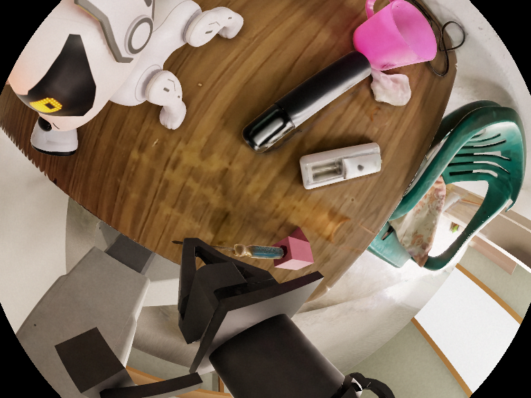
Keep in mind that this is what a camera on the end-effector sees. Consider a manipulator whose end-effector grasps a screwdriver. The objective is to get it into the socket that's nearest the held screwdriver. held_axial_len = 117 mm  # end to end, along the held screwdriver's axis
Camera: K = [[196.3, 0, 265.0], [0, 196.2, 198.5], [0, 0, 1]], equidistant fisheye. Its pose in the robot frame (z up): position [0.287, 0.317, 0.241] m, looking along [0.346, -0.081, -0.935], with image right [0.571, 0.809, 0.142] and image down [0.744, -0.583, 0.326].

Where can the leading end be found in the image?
(281, 253)
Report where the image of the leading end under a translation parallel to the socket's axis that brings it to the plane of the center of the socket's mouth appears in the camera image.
(282, 253)
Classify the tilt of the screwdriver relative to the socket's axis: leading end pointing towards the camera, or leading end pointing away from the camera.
Towards
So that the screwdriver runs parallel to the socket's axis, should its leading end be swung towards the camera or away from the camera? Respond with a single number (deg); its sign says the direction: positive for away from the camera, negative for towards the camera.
7
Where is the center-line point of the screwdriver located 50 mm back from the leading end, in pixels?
(239, 250)
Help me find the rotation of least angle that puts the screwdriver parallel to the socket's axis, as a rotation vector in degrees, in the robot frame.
[-4, 1, -9]
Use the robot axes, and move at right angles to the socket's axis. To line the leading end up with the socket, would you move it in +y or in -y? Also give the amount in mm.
+y, 1.2 mm
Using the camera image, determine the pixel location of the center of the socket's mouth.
(282, 251)
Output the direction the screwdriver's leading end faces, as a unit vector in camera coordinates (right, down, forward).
[0.85, 0.20, 0.49]
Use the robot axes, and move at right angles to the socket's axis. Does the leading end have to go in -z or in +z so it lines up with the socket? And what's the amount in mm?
-z, 1.4 mm
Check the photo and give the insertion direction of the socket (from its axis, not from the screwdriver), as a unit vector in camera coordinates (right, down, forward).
[0.75, 0.33, 0.57]
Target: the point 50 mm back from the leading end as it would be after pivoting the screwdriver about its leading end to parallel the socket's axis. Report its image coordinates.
(244, 244)
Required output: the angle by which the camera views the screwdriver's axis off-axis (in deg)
53°
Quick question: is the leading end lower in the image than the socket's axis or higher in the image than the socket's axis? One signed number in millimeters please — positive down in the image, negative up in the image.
2.1
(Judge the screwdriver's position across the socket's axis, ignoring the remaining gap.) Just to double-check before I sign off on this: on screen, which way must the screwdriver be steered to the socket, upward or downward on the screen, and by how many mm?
Upward, 2.1 mm
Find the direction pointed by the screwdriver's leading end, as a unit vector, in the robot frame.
[0.80, 0.53, -0.28]
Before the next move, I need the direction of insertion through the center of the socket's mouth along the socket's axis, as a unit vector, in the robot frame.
[0.87, 0.37, -0.32]
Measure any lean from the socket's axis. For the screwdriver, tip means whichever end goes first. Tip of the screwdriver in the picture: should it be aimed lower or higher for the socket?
lower
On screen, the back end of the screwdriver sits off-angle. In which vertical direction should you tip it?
Up
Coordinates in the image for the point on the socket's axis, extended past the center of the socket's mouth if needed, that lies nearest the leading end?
(281, 251)
